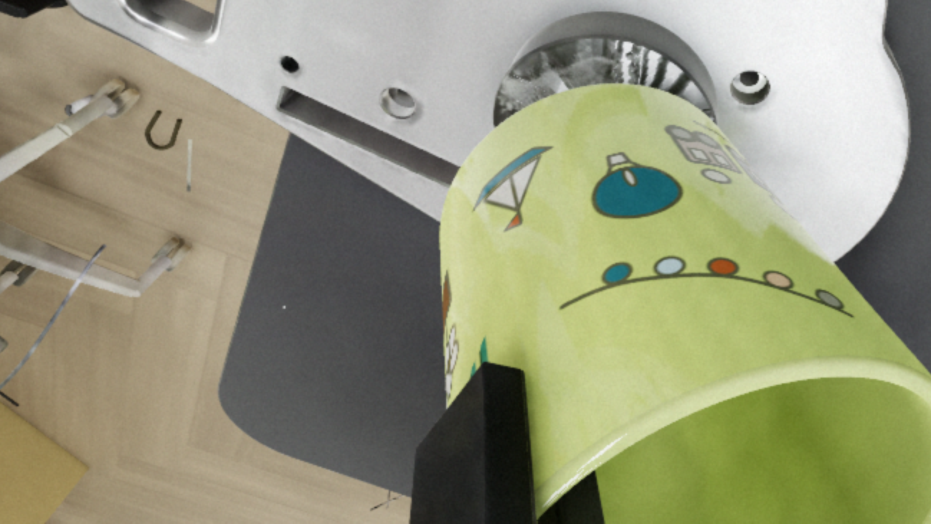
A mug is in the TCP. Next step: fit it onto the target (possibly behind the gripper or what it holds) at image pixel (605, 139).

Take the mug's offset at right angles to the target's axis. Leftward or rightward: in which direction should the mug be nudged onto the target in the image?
Leftward
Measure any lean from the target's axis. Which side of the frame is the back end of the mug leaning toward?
Right
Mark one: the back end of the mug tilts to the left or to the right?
right
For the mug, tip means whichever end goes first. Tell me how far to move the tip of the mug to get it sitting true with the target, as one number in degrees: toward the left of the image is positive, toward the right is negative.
-21°
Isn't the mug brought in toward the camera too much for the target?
No
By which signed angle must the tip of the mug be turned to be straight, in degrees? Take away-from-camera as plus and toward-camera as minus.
-11°
